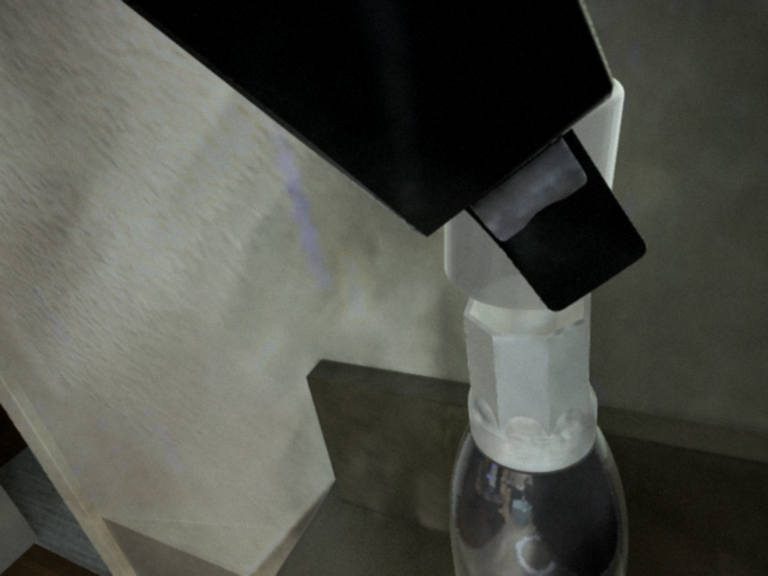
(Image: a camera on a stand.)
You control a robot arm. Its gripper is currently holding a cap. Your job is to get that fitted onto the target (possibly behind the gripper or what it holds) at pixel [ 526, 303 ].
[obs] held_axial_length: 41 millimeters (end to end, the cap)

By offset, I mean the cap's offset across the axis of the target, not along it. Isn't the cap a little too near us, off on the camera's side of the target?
No
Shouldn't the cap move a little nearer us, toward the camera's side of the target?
Yes
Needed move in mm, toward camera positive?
6 mm
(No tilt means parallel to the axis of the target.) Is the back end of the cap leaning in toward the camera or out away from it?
toward
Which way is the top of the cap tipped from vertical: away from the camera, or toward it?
toward
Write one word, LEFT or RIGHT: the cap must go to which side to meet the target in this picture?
RIGHT
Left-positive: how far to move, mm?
-1 mm
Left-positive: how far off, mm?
1 mm
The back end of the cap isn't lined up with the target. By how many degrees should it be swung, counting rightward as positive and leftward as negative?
-5°
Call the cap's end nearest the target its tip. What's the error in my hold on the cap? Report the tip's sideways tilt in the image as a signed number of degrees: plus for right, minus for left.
-5°
